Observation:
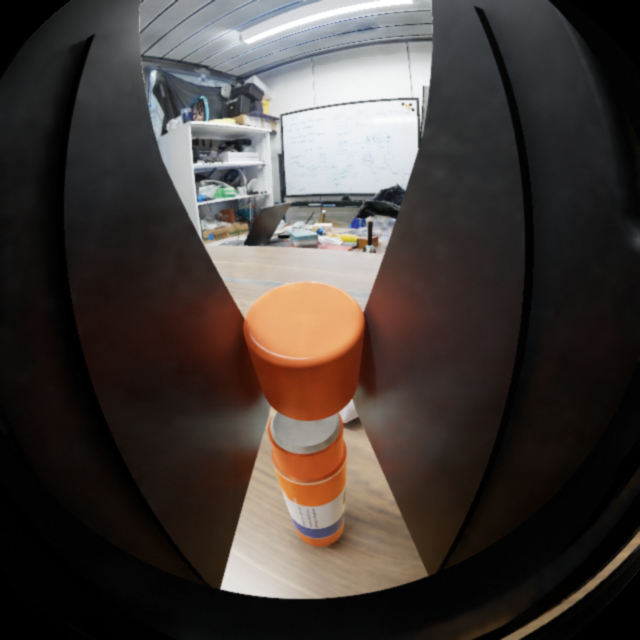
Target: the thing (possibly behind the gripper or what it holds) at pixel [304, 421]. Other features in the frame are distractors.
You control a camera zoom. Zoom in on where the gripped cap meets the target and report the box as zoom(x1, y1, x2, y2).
zoom(200, 240, 450, 490)
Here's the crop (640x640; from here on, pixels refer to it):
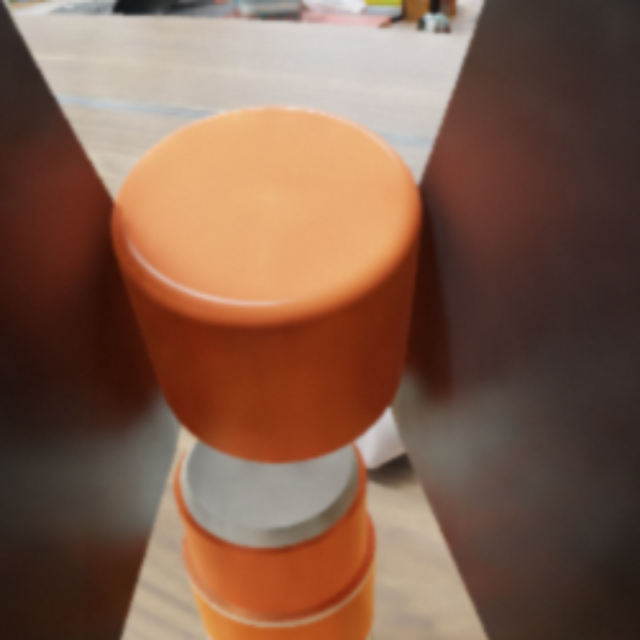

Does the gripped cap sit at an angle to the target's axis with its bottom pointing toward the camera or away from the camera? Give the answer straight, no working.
Away

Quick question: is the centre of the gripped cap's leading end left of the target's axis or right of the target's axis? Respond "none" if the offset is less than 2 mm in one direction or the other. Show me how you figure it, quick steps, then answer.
Bottom at [280, 352], target at [268, 463]
Gap along the axis ≈ 17.8 mm
Pushed straight on, it lands at [290, 460]
Its miss has a component of 22.6 px right
Scale that way ≈ 7.99 px/mm
Offset = 22.6 / 7.99 = 2.8 mm
Answer: Right

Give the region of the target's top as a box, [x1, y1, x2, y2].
[178, 402, 359, 535]

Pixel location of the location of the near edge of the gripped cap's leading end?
[294, 463]

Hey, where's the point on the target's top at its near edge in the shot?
[275, 535]

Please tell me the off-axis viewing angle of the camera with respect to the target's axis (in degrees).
42°

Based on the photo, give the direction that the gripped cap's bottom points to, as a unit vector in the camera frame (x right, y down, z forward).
[0.03, 0.72, 0.69]

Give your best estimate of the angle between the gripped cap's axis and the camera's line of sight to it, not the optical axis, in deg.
35°

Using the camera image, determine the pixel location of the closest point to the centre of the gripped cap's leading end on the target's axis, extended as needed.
[254, 355]
